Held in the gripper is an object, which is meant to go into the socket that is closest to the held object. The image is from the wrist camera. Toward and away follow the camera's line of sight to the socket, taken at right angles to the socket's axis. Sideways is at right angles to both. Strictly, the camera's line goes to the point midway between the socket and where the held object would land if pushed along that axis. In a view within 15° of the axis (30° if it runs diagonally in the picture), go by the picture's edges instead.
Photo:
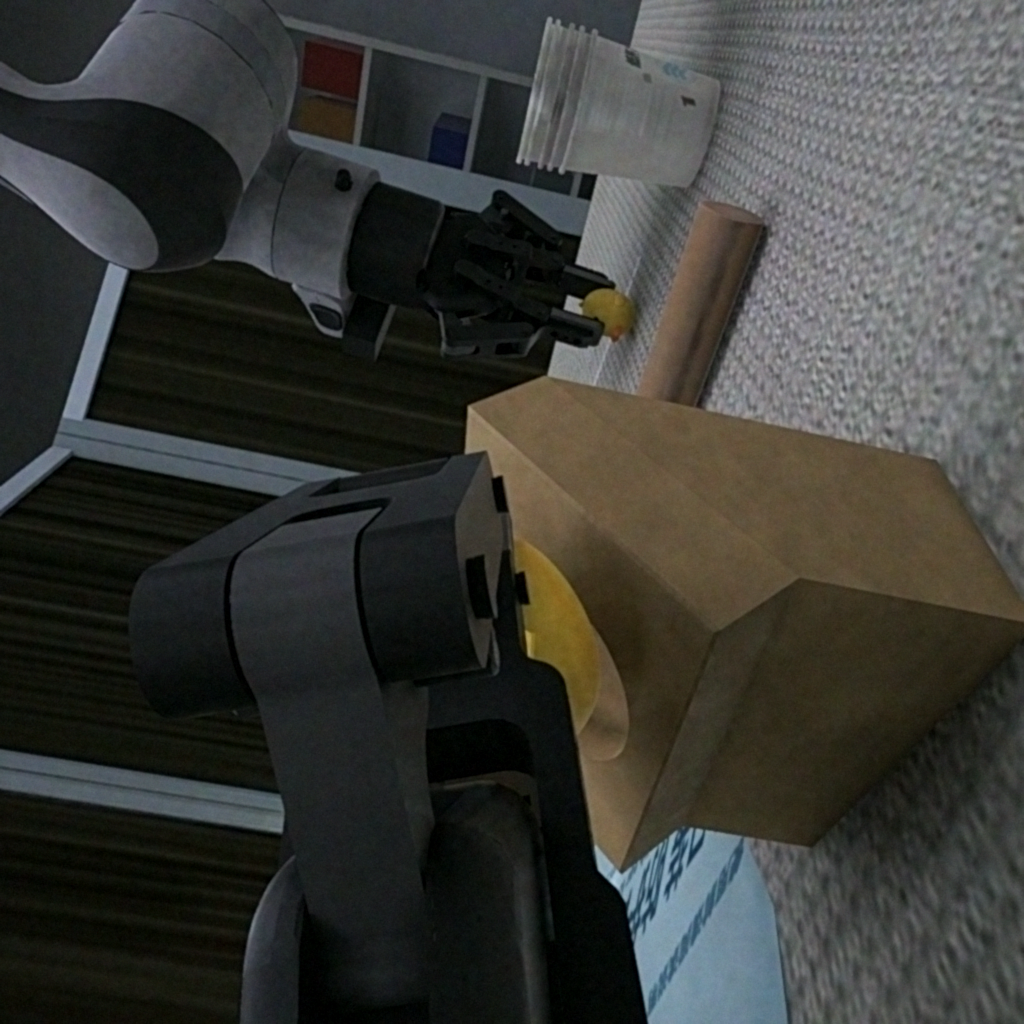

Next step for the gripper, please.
Move the object 10 mm down in the image and 23 mm away from the camera. Then push it straight in.
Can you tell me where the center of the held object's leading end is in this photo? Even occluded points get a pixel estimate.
(543, 617)
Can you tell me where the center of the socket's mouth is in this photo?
(553, 664)
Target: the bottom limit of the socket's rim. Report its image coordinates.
(608, 759)
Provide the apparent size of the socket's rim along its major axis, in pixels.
216 px
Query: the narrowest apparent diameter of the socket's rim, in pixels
98 px
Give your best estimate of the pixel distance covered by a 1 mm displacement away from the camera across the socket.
2.0
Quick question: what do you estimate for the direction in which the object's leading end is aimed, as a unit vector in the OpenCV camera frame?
[0.79, -0.38, 0.48]
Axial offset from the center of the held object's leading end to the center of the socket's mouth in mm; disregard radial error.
8 mm
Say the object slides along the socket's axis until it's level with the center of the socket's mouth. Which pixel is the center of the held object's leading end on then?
(574, 599)
